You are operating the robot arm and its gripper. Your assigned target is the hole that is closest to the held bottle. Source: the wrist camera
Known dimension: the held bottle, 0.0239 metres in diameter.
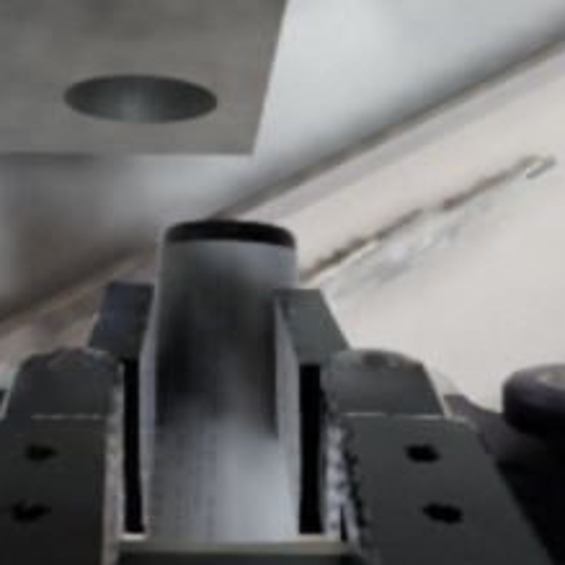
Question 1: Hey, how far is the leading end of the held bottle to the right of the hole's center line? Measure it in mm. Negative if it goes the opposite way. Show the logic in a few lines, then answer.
Leading end at (228, 230), hole at (140, 101)
Gap along the axis ≈ 25.8 mm
Pushed straight in, it lands at (229, 87)
Its miss has a component of 88.8 px right
Scale that way ≈ 5.43 px/mm
Offset = 88.8 / 5.43 = 16.4 mm
Answer: 16.4

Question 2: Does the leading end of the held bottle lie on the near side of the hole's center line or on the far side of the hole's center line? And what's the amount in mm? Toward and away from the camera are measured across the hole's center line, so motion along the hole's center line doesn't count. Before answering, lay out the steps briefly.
Leading end at (228, 230), hole at (140, 101)
Gap along the axis ≈ 25.8 mm
Pushed straight in, it lands at (229, 87)
Its miss has a component of 15.7 px to the near side
Scale that way ≈ 1.71 px/mm
Offset = 15.7 / 1.71 = 9.2 mm
Answer: 9.2 mm to the near side
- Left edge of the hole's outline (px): (63, 99)
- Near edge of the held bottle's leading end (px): (232, 217)
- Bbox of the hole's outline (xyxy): [62, 75, 218, 123]
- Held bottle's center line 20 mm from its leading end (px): (225, 350)
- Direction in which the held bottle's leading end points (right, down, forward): [0.04, -0.96, 0.28]
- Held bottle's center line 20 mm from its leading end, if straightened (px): (227, 350)
